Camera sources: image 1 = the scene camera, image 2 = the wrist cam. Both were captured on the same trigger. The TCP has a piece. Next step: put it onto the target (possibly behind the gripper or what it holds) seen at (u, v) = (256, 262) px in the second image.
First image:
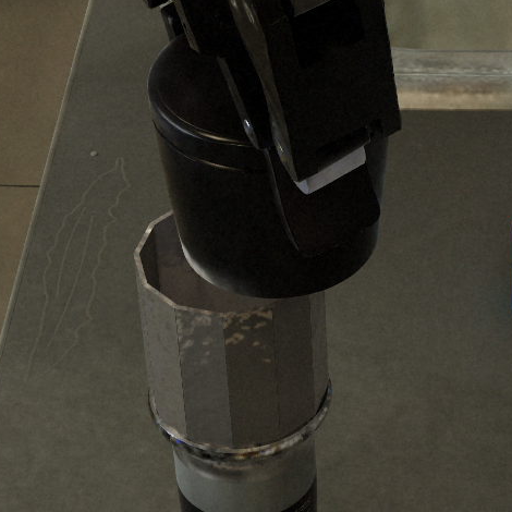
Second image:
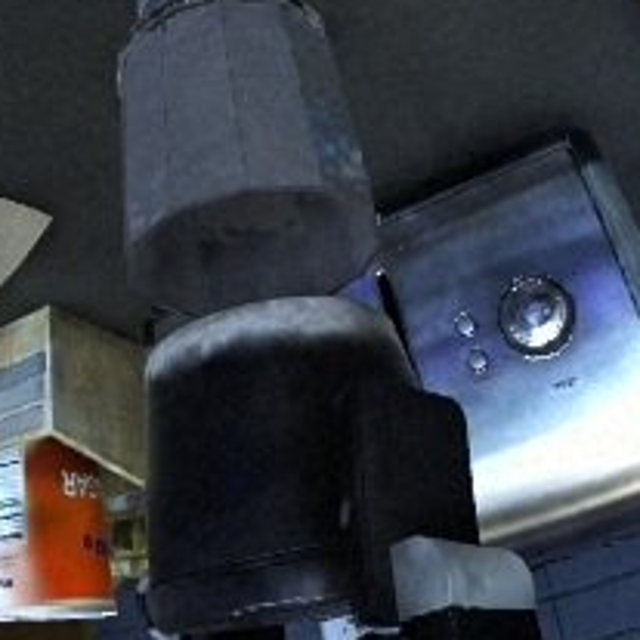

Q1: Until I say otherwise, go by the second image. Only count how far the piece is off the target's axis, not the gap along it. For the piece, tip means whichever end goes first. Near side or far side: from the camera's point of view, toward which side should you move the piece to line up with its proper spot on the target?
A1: Near side
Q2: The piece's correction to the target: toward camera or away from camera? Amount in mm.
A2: Toward camera, 16.8 mm.
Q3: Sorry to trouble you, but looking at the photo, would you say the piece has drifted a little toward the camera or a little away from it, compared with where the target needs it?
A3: away
